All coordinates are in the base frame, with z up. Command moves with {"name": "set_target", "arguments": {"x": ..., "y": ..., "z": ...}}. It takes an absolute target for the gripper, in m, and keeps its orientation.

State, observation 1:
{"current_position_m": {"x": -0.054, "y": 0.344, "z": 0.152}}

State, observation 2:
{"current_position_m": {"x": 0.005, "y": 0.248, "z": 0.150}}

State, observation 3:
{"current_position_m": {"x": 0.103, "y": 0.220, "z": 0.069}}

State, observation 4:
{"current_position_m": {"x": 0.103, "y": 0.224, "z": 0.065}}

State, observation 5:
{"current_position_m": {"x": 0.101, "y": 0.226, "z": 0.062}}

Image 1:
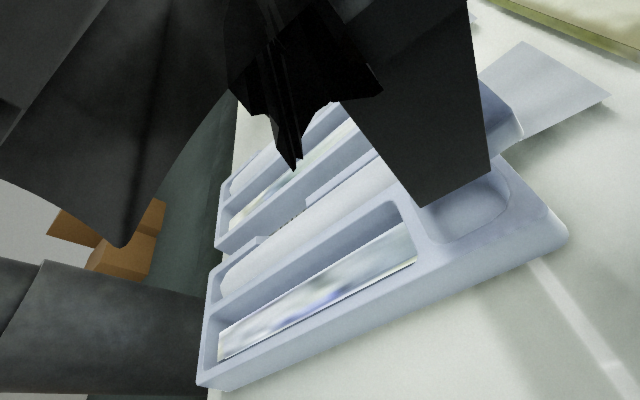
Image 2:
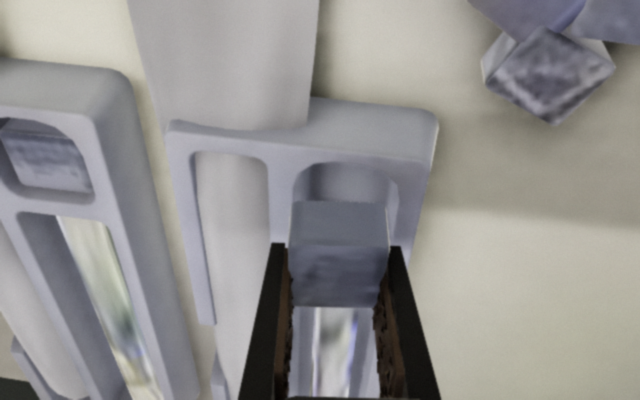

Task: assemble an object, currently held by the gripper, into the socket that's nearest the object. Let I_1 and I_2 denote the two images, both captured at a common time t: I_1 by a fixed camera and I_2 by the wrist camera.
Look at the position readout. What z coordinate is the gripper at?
0.062
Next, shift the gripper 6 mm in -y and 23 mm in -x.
{"name": "set_target", "arguments": {"x": 0.078, "y": 0.220, "z": 0.062}}
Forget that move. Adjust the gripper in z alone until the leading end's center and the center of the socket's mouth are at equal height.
{"name": "set_target", "arguments": {"x": 0.101, "y": 0.226, "z": 0.034}}
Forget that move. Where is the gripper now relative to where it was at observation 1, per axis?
{"x": 0.155, "y": -0.118, "z": -0.090}
